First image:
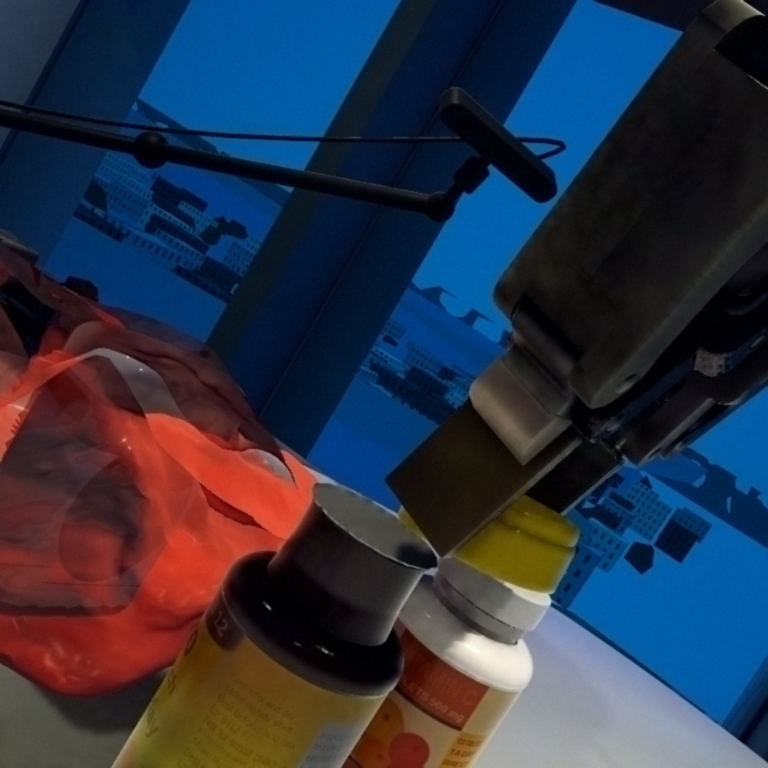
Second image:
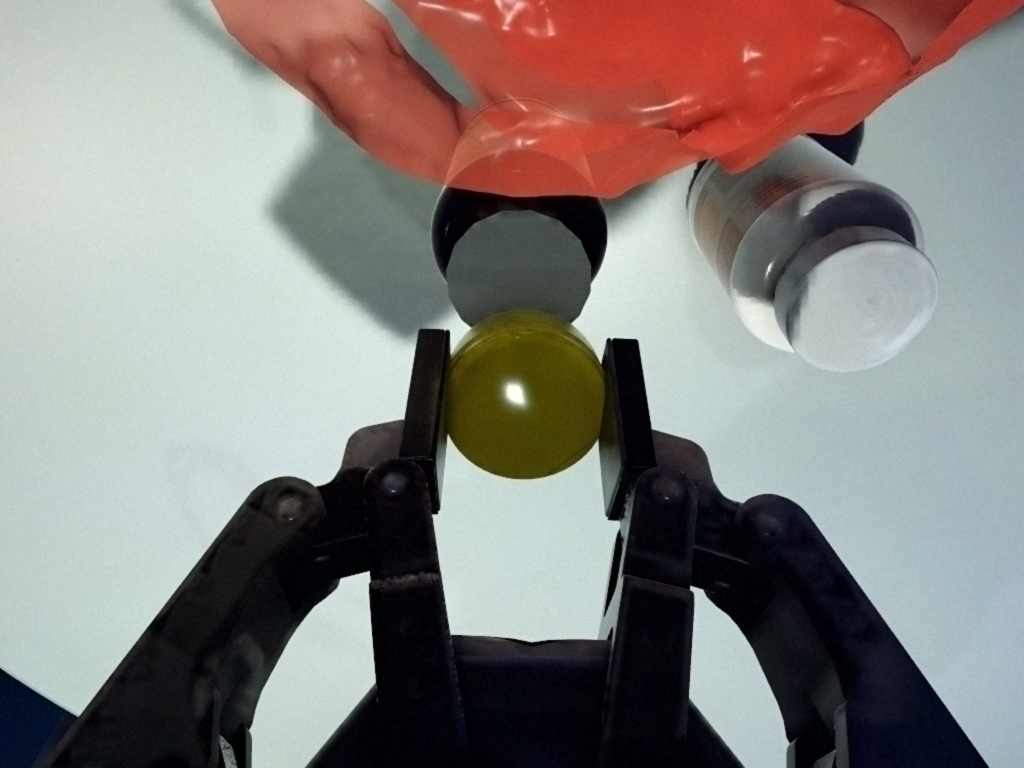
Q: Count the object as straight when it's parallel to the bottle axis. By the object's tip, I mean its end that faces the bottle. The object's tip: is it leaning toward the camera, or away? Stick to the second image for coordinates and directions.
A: away
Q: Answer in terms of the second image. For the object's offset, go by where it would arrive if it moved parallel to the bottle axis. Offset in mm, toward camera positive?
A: -24 mm
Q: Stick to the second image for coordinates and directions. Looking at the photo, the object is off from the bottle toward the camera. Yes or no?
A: No
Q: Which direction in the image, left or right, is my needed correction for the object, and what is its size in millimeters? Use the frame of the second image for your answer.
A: Left, 1 mm
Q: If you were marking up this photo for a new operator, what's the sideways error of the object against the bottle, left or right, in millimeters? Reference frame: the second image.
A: Right, 1 mm
